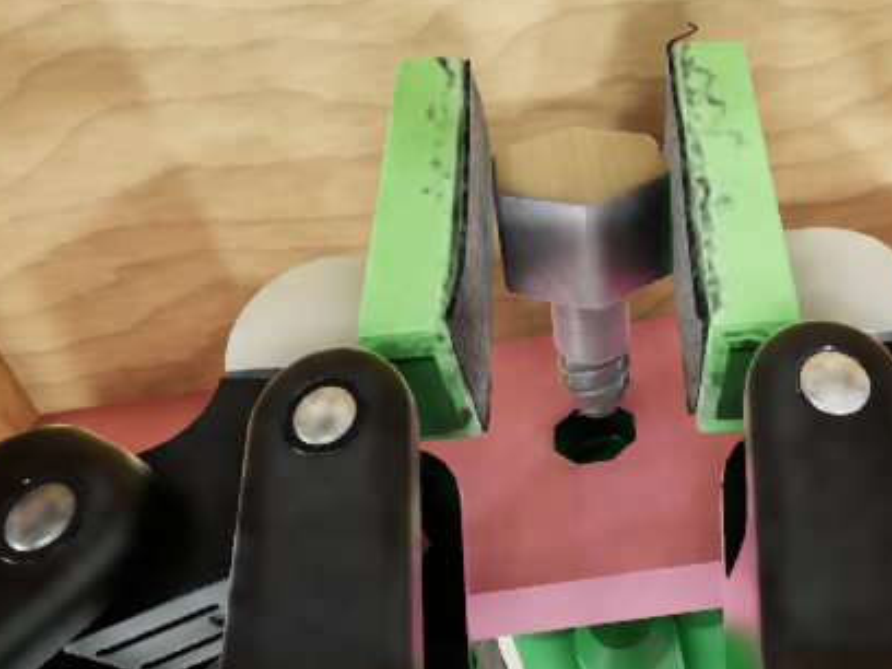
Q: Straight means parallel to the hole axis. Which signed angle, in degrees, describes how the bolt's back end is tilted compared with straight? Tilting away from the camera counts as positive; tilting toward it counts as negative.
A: -2°
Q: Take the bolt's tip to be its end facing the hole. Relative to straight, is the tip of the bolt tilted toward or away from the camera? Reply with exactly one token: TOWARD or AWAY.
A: AWAY
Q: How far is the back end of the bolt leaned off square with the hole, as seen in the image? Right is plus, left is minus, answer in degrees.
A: 6°
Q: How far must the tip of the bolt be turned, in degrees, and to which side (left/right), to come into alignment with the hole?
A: 6 degrees, right
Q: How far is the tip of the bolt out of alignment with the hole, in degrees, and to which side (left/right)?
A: 6 degrees, left
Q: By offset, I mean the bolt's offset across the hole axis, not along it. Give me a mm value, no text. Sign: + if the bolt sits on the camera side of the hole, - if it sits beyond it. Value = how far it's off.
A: -1.4
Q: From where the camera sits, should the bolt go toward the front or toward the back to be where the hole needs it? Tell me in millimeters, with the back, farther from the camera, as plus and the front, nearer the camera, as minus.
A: -1.4 mm
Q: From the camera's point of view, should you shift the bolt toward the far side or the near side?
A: The near side
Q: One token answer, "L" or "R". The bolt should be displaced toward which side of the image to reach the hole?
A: L
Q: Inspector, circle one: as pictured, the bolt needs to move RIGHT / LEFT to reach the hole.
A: Left
